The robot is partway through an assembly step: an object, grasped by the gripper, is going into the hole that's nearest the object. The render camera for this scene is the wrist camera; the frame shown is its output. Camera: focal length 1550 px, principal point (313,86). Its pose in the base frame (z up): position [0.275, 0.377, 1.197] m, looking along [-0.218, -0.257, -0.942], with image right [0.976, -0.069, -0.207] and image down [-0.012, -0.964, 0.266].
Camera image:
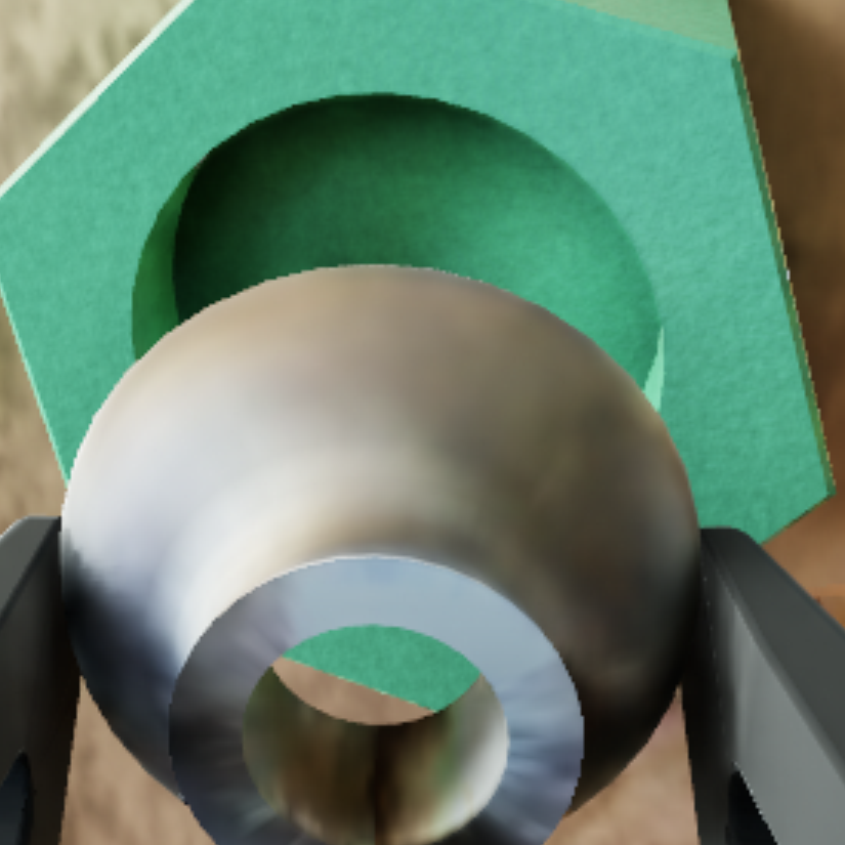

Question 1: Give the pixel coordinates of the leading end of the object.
(377,543)
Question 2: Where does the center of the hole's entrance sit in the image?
(388,351)
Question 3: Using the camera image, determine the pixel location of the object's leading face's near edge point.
(470,268)
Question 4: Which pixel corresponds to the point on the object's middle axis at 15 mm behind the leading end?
(375,680)
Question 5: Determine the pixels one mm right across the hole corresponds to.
12.1
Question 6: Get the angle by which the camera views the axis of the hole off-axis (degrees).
27
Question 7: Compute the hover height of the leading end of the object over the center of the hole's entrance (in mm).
23.7
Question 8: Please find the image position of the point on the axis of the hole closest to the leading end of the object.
(332,499)
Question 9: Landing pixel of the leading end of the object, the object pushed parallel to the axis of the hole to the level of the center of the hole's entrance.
(425,388)
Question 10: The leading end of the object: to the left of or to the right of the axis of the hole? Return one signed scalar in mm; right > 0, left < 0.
3.9
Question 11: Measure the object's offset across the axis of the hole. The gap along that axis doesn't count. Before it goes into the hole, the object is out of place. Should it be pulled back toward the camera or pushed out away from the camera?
Pulled back
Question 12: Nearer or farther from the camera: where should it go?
nearer
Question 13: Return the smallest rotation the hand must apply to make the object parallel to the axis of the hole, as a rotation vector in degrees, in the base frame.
[0, -9, 0]
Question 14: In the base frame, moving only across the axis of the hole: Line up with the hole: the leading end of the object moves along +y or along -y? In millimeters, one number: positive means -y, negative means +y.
-3.2
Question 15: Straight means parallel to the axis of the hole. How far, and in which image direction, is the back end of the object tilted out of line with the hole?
9° to the right
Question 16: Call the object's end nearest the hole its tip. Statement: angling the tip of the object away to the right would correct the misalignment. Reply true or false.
true
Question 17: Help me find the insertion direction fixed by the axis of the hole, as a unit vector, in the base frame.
[0.00, 0.00, -1.00]
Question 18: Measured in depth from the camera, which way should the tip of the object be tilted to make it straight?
Toward the camera
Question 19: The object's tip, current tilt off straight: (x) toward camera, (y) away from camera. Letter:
y
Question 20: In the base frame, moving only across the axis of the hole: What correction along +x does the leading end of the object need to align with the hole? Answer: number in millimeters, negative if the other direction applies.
-3.0
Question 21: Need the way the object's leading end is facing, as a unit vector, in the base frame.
[-0.16, 0.00, -0.99]
